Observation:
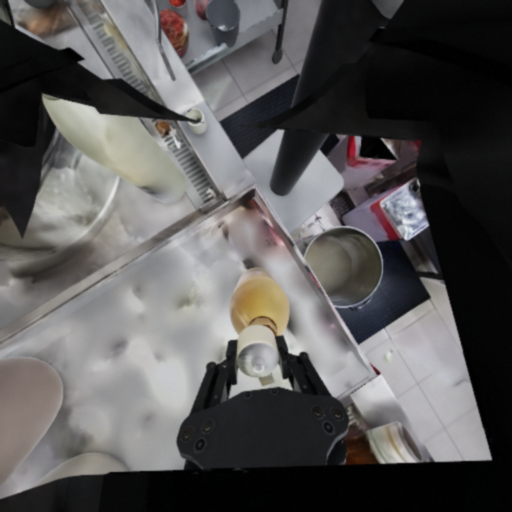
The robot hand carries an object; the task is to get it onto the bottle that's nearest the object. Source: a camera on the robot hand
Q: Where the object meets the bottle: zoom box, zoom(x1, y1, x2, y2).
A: zoom(220, 300, 320, 400)
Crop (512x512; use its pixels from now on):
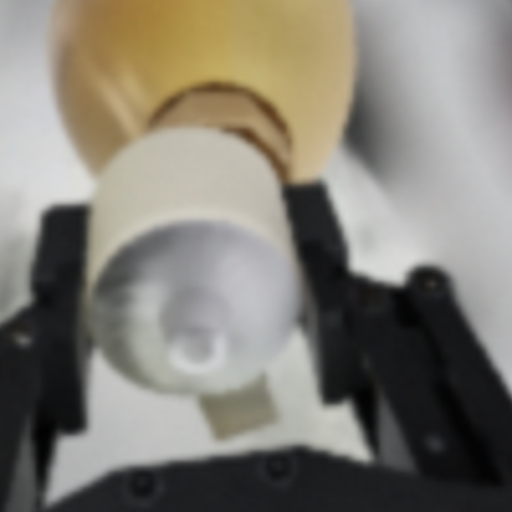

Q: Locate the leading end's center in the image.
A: (186,208)

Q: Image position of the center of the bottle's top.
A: (219,192)

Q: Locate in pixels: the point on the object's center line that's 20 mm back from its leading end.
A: (193,293)

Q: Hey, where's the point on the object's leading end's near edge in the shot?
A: (175,122)

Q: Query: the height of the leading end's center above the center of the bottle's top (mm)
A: 4.5 mm

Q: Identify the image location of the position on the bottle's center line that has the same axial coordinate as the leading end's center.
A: (221,204)

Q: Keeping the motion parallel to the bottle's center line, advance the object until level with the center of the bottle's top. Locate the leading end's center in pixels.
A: (185,196)

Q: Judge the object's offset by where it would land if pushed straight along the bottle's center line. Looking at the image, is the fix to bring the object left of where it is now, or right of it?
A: The fix is to bring it right.

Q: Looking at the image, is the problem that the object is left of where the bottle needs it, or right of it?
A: It's left of it.

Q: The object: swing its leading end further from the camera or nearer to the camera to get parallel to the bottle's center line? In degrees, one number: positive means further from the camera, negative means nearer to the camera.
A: +11

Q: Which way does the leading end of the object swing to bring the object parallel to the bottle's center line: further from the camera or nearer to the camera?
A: further
